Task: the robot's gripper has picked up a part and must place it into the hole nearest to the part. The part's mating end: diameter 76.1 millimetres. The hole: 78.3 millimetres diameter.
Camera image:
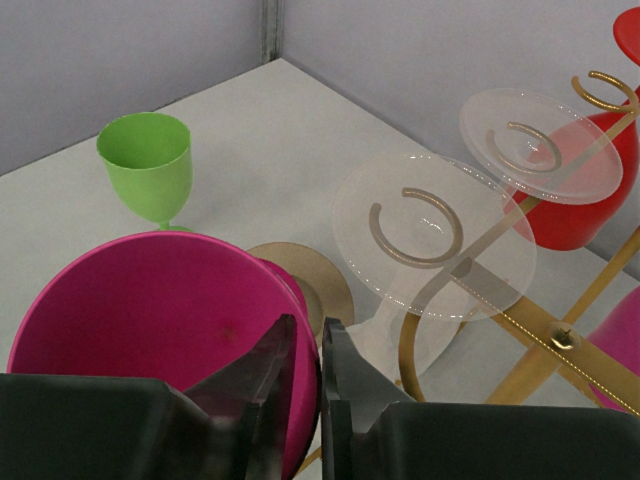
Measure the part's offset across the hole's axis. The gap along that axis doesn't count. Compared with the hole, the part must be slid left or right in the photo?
Right
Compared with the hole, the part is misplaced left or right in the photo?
Left
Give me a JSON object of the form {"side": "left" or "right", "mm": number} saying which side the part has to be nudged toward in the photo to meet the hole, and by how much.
{"side": "right", "mm": 10.6}
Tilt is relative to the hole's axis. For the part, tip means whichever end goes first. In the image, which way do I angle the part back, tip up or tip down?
Tip down
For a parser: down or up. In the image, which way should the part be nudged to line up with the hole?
down
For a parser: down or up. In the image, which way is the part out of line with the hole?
up
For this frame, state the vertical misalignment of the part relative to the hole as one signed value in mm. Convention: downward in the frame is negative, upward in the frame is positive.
+8.7 mm
